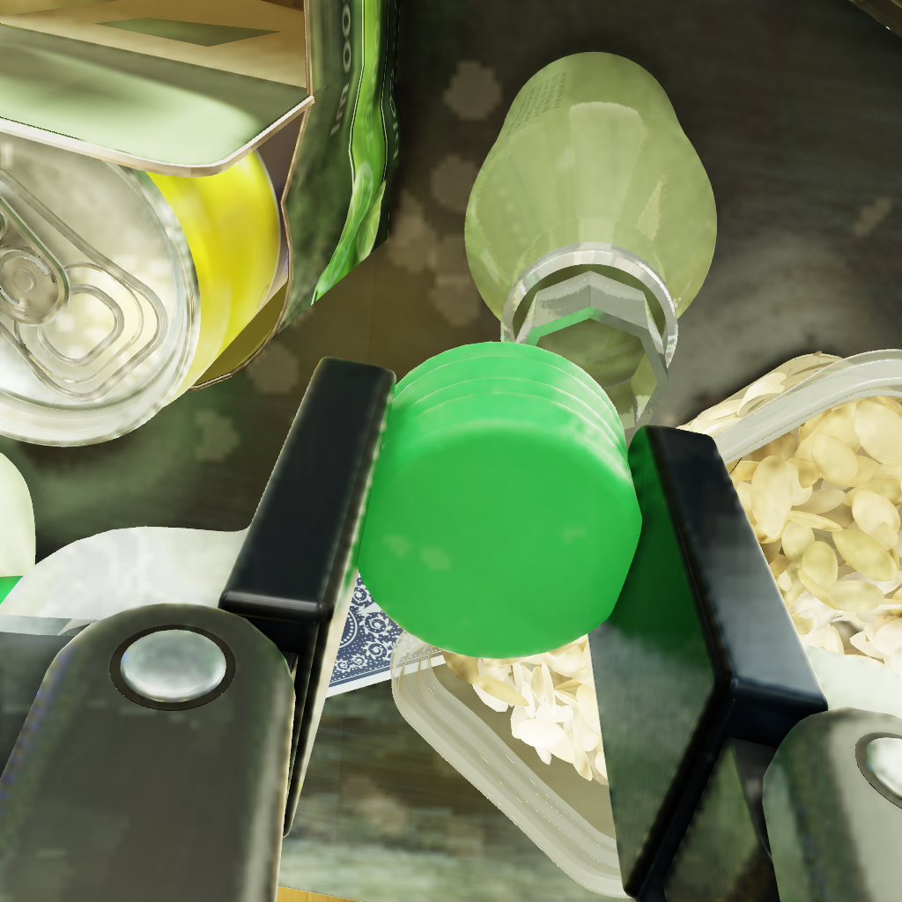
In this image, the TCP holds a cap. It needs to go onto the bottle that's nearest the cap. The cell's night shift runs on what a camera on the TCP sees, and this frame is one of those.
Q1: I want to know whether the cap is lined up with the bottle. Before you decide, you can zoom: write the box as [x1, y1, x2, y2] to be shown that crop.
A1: [220, 90, 750, 620]
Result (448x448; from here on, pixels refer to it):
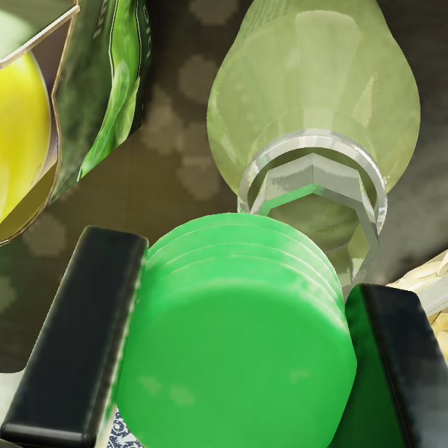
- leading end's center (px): (234, 305)
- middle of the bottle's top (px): (311, 247)
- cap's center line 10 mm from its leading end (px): (234, 349)
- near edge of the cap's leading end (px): (240, 207)
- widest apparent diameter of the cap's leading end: 209 px
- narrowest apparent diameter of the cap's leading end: 182 px
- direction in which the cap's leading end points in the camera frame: [0.05, -0.49, 0.87]
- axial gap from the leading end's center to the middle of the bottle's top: 0.0281 m
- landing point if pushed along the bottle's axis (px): (250, 217)

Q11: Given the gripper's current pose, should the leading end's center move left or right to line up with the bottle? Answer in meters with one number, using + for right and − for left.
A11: 0.0097

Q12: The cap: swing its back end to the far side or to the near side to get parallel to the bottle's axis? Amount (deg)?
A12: 0 degrees

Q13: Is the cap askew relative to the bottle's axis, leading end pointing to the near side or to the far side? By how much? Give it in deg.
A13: 0 degrees

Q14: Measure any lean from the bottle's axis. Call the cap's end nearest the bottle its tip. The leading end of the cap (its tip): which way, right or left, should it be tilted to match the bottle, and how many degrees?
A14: Right, 5°

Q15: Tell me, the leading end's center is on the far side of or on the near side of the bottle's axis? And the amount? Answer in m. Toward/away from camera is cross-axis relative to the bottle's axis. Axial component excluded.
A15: 0.0041 m to the near side

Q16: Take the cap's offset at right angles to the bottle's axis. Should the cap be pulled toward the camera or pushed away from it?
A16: pushed
